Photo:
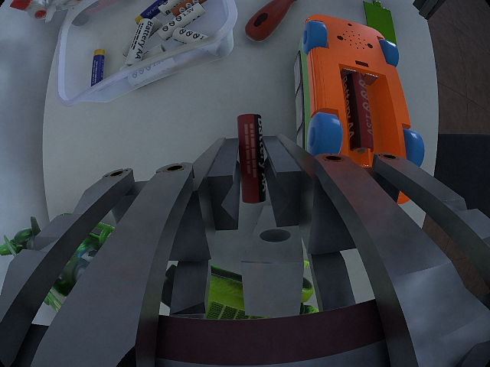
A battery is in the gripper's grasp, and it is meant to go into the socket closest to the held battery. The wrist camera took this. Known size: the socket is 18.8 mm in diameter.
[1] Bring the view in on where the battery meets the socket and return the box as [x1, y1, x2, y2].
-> [170, 70, 370, 270]
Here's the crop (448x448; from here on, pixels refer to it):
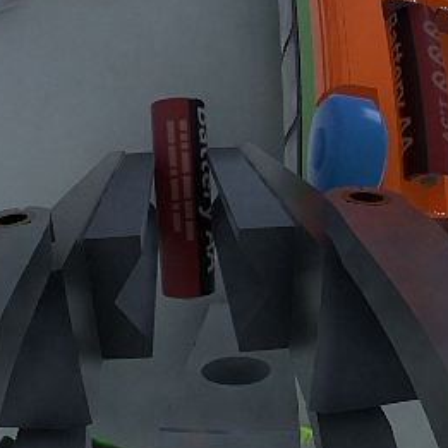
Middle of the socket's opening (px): [236, 370]
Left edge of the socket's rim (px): [201, 371]
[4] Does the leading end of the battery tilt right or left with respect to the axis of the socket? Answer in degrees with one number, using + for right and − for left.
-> 0
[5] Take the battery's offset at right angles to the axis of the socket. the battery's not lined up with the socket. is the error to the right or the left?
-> to the left
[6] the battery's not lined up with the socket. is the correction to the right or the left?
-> to the right
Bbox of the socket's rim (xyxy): [201, 356, 270, 385]
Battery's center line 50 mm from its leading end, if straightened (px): [177, 100]
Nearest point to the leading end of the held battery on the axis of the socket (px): [234, 295]
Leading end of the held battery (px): [189, 297]
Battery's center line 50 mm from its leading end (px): [176, 102]
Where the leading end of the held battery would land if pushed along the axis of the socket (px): [192, 371]
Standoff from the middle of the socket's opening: 20.9 mm
